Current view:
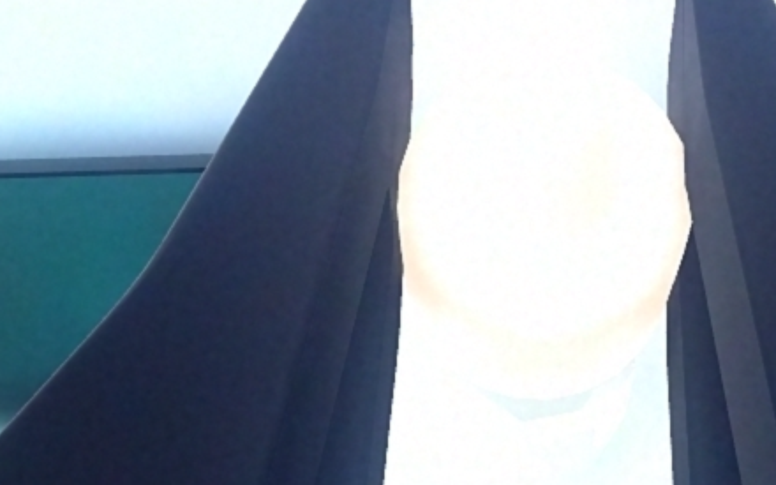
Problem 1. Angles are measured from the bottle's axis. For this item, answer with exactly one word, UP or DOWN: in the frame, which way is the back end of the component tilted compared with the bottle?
DOWN
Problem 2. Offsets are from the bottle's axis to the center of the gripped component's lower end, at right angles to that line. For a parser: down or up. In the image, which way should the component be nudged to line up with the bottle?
down
